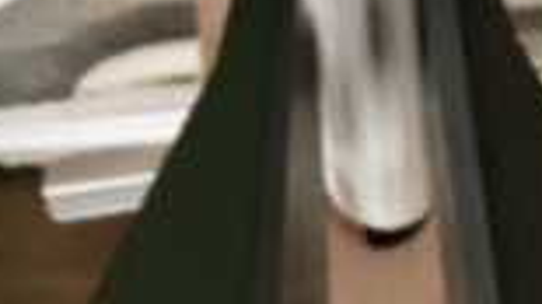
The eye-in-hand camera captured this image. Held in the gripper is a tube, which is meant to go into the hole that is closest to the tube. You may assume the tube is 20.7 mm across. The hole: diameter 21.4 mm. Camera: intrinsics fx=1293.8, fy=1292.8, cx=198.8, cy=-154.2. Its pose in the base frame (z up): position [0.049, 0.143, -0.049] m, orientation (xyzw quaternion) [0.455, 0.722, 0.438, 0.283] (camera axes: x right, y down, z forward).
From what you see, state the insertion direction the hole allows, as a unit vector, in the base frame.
[0.65, 0.76, 0.00]

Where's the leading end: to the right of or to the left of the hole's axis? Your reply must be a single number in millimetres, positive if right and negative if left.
2.8

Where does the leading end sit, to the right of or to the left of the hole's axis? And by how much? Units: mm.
right, 2.8 mm

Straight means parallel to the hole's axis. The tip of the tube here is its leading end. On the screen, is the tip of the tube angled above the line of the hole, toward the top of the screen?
No

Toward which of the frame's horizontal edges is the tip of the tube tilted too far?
Toward the bottom edge

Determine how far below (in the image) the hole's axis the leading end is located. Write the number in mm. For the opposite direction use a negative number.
-1.8

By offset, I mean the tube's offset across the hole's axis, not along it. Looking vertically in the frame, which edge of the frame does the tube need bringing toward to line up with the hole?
The bottom edge

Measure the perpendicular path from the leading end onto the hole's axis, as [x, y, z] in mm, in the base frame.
[2.1, -1.8, 1.8]

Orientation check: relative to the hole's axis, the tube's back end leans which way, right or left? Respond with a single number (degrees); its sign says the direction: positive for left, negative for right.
-16
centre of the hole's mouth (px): [377, 186]
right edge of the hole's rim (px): [437, 180]
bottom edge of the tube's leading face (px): [387, 229]
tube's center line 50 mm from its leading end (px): [375, 72]
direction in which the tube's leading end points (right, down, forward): [0.15, 0.48, 0.87]
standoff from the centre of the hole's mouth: 5.2 mm
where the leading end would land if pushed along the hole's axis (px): [392, 174]
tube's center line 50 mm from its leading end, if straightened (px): [279, 90]
